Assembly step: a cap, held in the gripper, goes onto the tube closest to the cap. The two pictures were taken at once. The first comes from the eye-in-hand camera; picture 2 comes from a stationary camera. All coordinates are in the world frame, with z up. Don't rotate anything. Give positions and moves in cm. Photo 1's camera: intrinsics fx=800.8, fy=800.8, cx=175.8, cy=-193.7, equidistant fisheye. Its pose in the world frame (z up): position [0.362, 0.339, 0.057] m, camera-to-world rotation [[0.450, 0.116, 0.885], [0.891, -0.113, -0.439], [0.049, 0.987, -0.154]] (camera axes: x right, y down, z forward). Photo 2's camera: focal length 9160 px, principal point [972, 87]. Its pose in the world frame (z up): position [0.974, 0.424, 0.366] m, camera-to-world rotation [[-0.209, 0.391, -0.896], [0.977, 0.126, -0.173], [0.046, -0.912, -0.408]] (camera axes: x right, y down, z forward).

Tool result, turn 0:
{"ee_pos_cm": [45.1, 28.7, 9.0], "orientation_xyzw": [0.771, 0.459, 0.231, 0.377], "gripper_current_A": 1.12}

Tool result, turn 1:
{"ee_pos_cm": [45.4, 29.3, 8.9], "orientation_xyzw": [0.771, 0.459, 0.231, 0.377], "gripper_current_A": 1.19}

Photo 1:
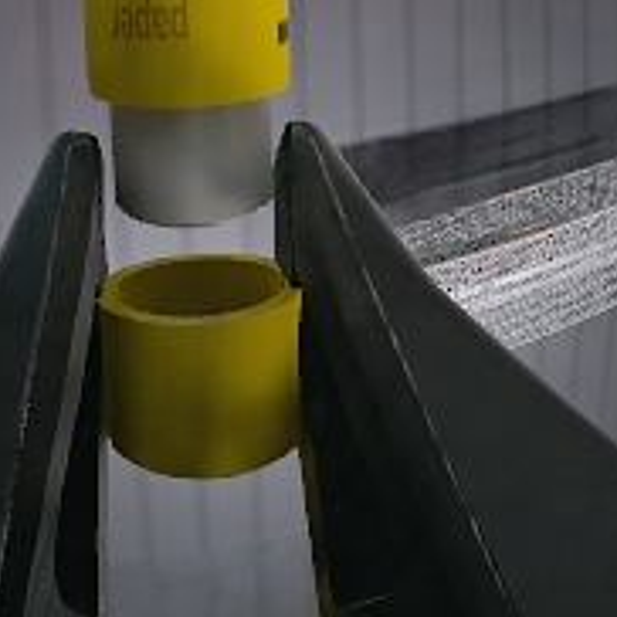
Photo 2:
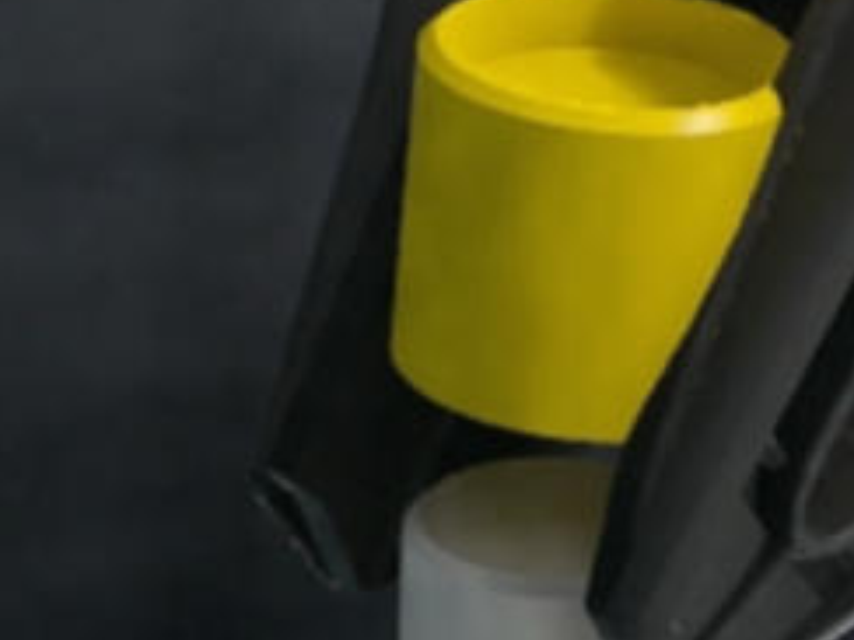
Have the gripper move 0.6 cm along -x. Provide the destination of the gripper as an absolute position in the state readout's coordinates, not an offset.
[44.8, 29.3, 8.9]
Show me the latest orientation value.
[0.771, 0.459, 0.231, 0.377]
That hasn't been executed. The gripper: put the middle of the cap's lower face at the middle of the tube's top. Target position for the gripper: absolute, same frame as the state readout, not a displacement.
[45.7, 29.2, 7.9]
